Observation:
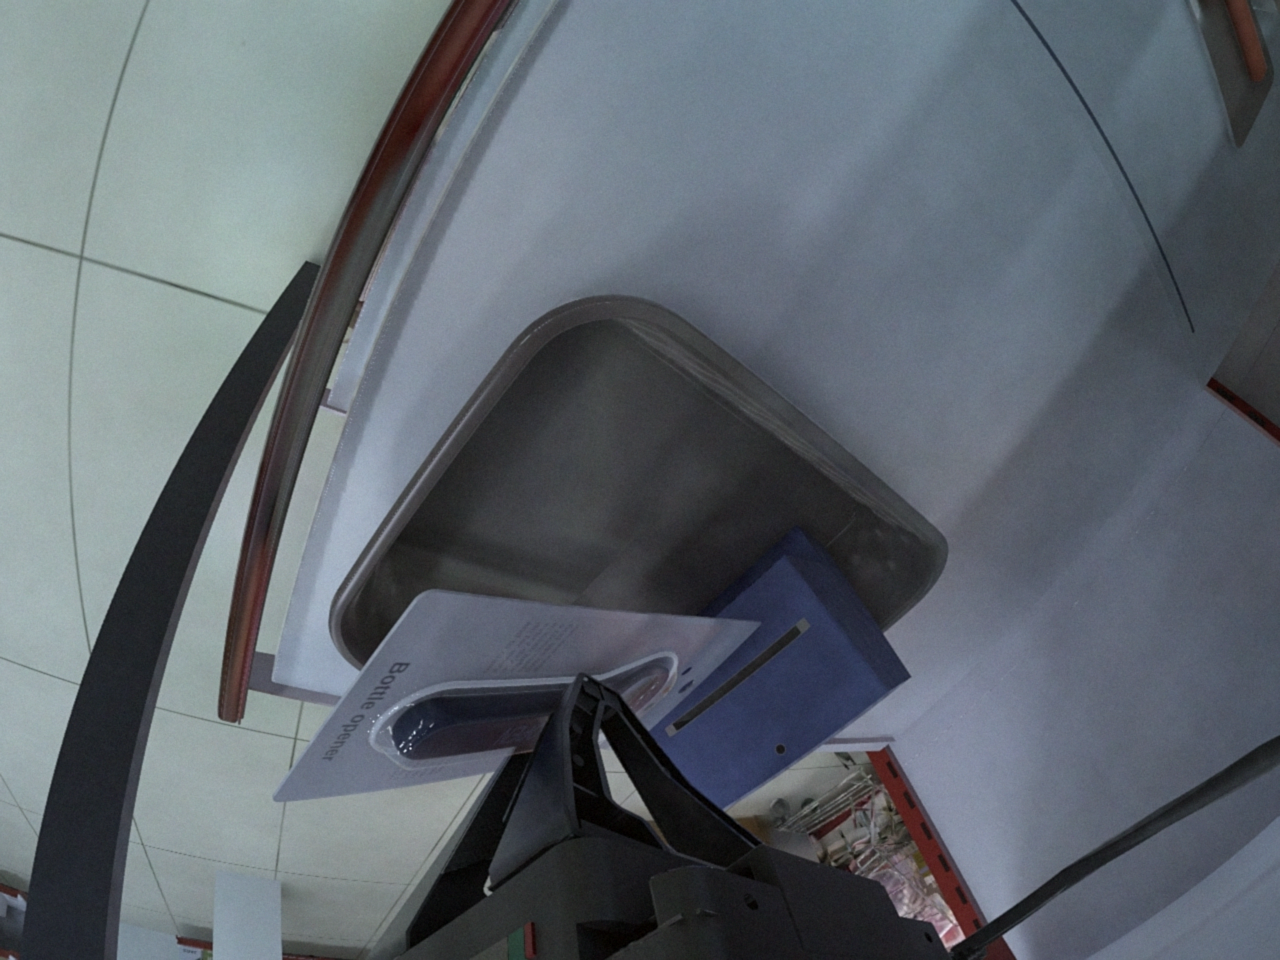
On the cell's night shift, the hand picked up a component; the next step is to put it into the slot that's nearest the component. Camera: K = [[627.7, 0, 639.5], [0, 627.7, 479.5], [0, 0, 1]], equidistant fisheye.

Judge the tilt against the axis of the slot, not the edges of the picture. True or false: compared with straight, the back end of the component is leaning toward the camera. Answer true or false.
true
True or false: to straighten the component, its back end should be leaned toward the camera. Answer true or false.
false
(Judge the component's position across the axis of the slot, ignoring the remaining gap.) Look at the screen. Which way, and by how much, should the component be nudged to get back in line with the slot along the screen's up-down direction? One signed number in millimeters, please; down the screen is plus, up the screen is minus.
+2.0 mm
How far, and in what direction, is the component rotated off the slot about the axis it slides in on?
5.5 degrees counterclockwise
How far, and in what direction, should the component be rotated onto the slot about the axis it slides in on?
5.5 degrees clockwise
